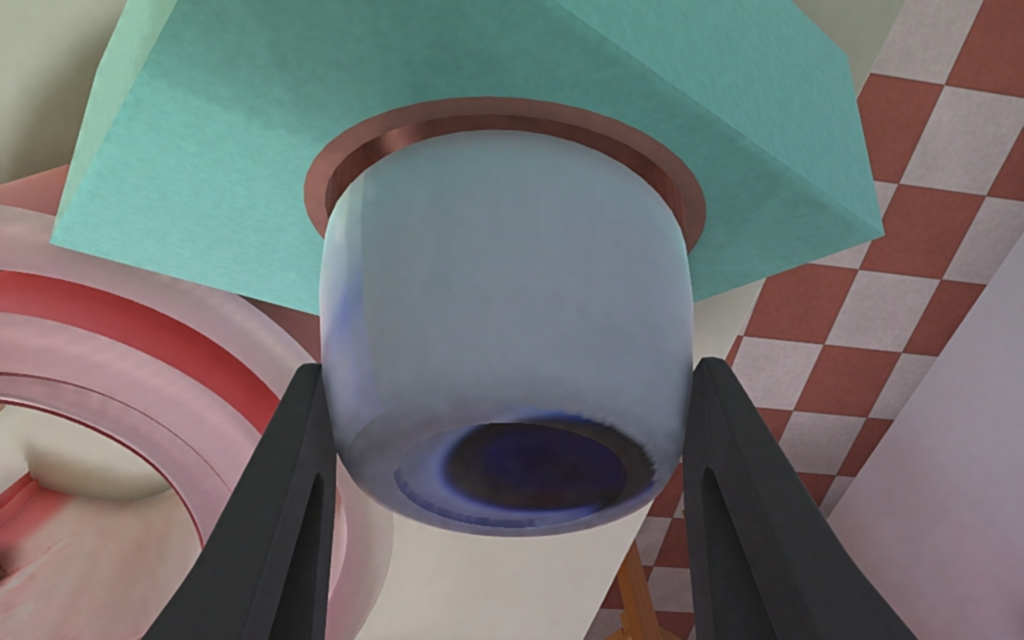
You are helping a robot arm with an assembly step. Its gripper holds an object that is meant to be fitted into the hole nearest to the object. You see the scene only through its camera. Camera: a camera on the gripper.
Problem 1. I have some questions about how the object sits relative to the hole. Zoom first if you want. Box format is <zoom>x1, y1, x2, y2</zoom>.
<zoom>230, 0, 840, 610</zoom>
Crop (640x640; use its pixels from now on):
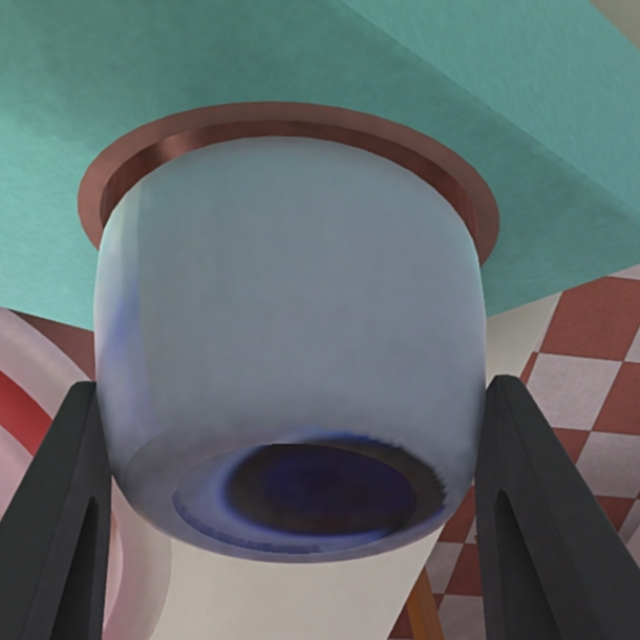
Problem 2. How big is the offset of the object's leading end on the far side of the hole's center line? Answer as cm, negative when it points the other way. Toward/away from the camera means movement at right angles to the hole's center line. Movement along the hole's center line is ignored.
-0.07
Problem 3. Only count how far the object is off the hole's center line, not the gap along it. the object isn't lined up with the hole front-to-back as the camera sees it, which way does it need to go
back, away from the camera
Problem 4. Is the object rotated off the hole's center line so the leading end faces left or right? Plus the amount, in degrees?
1 degree left
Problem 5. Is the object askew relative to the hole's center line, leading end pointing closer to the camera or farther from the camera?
farther
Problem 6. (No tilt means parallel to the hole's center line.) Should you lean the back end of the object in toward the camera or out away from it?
away
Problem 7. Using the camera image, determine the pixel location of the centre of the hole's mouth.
[289, 249]
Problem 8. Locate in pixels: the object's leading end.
[290, 296]
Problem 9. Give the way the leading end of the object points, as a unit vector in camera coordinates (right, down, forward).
[-0.02, -0.79, 0.61]
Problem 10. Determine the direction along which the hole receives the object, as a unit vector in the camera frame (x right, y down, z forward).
[0.01, -0.93, 0.37]
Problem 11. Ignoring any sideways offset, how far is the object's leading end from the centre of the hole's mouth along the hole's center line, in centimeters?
0.94 cm
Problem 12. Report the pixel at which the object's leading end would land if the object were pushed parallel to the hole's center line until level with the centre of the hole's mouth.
[290, 247]
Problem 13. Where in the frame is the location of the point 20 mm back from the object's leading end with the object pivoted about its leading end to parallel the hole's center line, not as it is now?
[289, 411]
